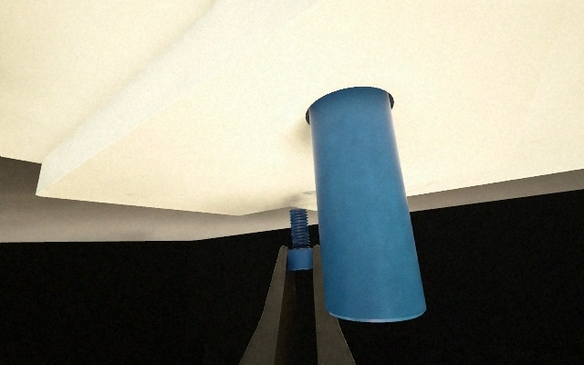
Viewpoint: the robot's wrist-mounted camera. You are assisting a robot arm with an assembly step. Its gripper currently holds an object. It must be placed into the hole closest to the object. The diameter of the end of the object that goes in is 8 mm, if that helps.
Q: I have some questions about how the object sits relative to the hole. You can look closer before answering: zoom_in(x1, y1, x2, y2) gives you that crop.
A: zoom_in(230, 160, 360, 290)
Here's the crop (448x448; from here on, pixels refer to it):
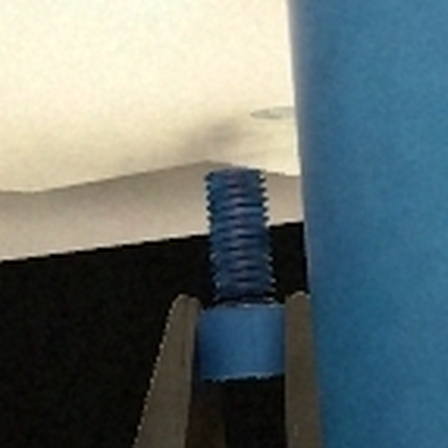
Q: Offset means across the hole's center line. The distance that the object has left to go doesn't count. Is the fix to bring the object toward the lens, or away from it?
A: Away from the lens, 5.0 mm.
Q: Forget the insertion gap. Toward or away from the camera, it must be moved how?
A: Away from the camera
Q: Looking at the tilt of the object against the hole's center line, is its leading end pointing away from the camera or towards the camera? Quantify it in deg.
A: 3.8° away
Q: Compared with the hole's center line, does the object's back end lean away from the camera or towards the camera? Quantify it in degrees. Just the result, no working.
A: 3.8° towards
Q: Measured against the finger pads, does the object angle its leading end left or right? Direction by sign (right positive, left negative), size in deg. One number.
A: -2.5
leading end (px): (235,175)
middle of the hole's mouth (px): (282,114)
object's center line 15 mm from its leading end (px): (244,291)
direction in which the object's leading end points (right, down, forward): [-0.07, -0.94, 0.32]
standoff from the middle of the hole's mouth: 8.9 mm
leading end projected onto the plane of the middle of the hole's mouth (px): (230,109)
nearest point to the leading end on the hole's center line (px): (287,177)
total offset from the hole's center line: 8.7 mm
